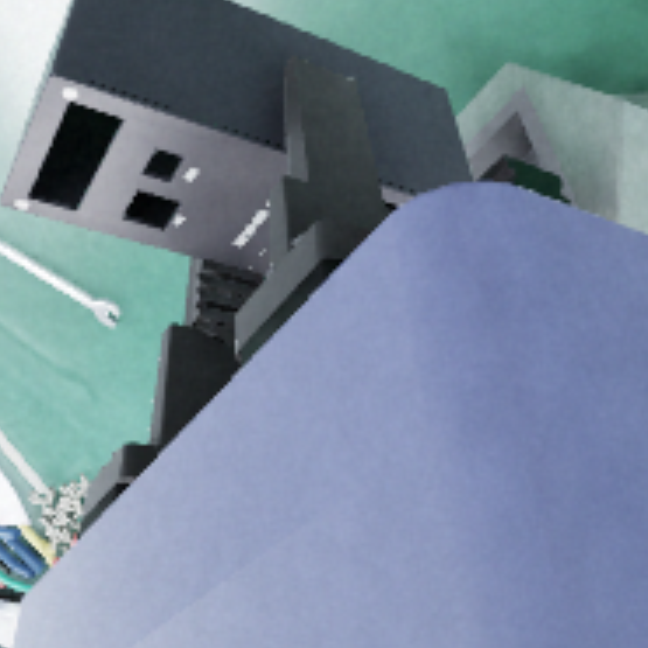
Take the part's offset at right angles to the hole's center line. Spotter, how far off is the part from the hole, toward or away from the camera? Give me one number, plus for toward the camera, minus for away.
+2.4 mm
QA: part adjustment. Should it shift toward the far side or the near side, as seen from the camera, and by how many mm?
Far side, 2.4 mm
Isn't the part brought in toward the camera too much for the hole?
Yes
